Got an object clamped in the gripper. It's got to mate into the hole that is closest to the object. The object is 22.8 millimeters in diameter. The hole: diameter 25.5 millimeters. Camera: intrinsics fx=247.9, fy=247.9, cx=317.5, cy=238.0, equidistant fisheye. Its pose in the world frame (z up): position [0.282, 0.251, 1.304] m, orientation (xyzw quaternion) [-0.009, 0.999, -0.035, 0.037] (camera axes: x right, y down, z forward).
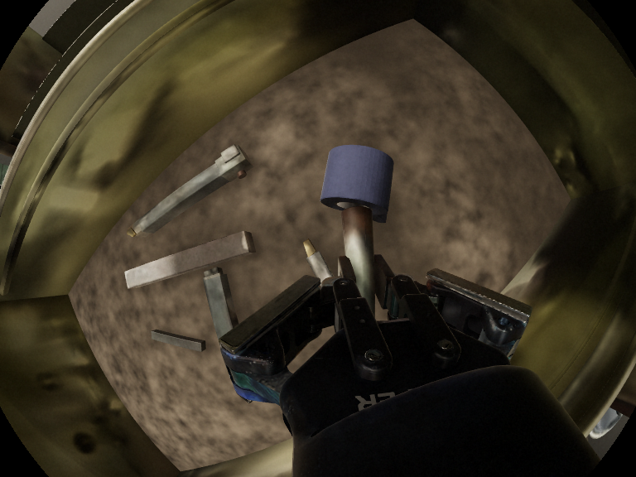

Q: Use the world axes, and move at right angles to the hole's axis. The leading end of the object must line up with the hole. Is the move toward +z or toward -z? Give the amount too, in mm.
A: Can't tell exactly from this view: probably between 16 mm -z and 0 mm. I'd look again from closer, or from another side.
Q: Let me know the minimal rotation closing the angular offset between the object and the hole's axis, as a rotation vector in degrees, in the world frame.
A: [-14, 2, -12]
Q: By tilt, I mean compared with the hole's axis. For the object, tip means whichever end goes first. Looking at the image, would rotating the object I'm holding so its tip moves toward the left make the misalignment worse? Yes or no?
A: Yes
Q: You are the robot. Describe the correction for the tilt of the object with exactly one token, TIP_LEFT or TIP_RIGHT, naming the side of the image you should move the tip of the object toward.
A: TIP_RIGHT
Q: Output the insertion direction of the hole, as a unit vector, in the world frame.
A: [-0.16, -0.99, 0.00]
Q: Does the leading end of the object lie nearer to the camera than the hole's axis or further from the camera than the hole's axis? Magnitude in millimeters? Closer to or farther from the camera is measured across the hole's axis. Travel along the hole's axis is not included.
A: Hard to tell from this view: somewhere between 7 mm nearer and 8 mm further. A closer look or another angle would help.
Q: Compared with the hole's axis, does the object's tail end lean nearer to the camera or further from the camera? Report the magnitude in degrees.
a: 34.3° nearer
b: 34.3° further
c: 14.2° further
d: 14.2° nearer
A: d
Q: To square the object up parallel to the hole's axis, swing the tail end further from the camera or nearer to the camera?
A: further
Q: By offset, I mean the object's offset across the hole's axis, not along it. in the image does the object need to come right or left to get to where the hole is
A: left
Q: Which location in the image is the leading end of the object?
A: (356, 212)
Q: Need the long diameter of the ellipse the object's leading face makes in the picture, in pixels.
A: 32
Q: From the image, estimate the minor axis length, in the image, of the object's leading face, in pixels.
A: 13
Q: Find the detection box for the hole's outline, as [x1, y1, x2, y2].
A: [336, 202, 371, 211]
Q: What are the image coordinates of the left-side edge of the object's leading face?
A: (340, 213)
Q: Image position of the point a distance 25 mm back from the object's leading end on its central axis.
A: (359, 246)
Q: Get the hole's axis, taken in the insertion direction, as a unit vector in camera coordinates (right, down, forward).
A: [0.18, -0.98, 0.06]
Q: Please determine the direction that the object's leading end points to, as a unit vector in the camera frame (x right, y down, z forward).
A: [-0.02, -0.95, 0.32]
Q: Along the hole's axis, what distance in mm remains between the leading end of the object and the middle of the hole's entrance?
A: 5 mm
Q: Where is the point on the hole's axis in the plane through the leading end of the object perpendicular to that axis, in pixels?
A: (352, 213)
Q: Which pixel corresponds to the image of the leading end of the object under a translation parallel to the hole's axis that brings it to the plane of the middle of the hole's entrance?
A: (357, 206)
